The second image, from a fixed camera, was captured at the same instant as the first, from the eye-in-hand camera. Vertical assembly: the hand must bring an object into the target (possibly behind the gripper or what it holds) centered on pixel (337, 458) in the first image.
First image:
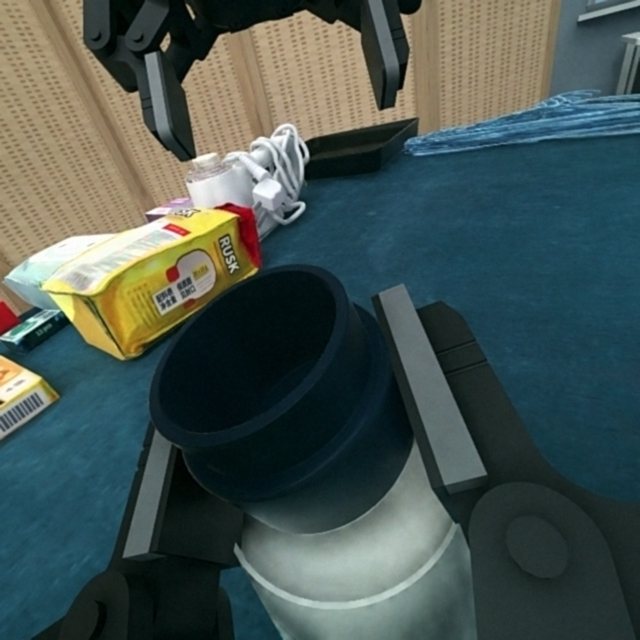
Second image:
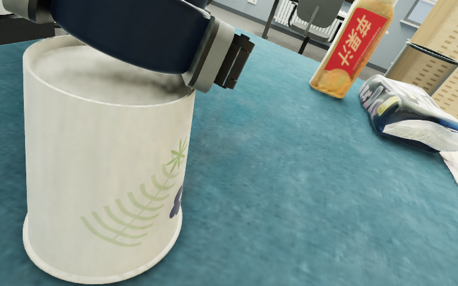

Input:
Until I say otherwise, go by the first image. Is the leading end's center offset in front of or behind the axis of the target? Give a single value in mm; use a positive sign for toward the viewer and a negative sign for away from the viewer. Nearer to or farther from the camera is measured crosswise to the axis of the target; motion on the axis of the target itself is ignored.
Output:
-2.9
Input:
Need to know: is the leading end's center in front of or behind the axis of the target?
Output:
Behind
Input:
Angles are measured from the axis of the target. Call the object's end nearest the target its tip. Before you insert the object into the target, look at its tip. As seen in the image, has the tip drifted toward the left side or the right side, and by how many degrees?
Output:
The right side, 13 degrees
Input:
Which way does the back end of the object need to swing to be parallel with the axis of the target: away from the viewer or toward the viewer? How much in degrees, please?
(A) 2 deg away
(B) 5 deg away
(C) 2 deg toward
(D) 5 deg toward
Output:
B
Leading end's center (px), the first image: (321, 427)
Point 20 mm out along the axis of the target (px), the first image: (317, 398)
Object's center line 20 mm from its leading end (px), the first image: (276, 375)
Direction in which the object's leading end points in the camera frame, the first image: [0.41, 0.66, 0.63]
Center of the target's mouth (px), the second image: (120, 65)
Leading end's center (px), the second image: (126, 45)
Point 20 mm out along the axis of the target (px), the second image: (124, 2)
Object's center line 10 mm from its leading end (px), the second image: (136, 14)
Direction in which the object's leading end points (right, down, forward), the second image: [-0.46, 0.80, 0.38]
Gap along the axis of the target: 8.2 mm
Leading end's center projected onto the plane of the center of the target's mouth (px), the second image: (124, 69)
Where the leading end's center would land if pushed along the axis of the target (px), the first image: (329, 449)
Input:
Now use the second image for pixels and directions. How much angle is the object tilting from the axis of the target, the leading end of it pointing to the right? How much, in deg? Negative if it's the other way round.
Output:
-13
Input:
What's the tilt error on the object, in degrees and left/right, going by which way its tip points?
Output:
13° left
